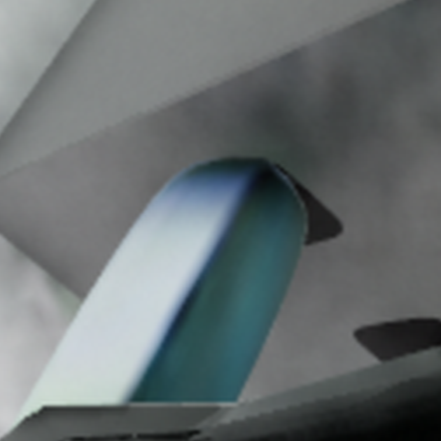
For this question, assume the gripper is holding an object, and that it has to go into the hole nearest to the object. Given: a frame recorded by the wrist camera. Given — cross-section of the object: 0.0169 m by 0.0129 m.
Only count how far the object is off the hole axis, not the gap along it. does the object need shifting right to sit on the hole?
yes

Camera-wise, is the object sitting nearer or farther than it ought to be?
nearer

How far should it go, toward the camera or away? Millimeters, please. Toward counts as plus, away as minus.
-7.9 mm

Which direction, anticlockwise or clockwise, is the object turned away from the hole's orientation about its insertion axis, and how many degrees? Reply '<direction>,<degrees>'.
clockwise,16

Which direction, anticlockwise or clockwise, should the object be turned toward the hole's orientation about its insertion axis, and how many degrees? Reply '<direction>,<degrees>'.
anticlockwise,16

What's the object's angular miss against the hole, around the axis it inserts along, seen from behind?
16 degrees clockwise
